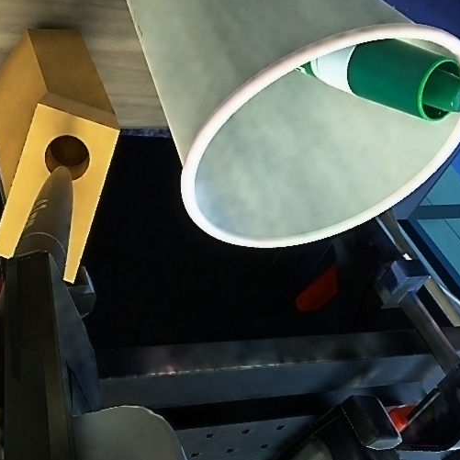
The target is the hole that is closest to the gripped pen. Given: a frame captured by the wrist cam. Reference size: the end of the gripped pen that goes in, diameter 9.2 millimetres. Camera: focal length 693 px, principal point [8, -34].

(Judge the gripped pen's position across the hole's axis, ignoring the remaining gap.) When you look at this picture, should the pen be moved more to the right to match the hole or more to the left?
right
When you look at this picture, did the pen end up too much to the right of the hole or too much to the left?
left
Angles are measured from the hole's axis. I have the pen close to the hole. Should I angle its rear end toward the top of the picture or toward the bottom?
Top
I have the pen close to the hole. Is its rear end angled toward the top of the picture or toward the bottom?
Bottom
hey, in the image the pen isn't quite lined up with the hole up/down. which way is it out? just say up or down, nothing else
down
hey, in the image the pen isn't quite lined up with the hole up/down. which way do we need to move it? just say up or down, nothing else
up
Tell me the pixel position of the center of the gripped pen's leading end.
[62, 174]
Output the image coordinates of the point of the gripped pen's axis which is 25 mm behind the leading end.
[56, 197]
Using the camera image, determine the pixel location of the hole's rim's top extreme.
[66, 135]
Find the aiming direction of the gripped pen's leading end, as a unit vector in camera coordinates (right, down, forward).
[0.14, 0.05, 0.99]
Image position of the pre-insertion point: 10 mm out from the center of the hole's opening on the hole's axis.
[65, 163]
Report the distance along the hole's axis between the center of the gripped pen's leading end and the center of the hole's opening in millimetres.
Hard to tell when looking along the axis: probably 0 to 14 mm. A side view would help.
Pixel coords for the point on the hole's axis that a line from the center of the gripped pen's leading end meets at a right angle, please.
[66, 158]
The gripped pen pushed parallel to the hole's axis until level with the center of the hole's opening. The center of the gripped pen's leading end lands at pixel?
[62, 173]
